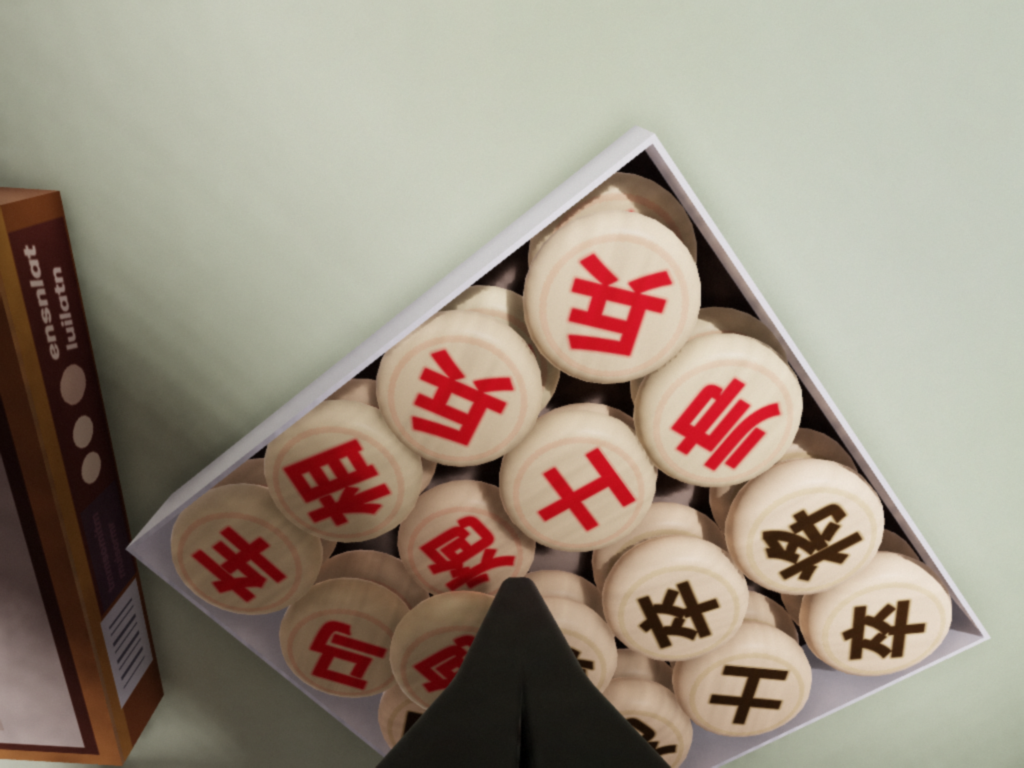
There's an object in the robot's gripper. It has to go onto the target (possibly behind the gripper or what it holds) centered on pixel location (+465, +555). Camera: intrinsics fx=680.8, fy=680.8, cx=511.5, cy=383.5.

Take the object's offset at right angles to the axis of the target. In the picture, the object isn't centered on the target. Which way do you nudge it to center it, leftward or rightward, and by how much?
Leftward, 2.0 mm
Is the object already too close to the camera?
No
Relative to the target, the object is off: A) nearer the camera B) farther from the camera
B
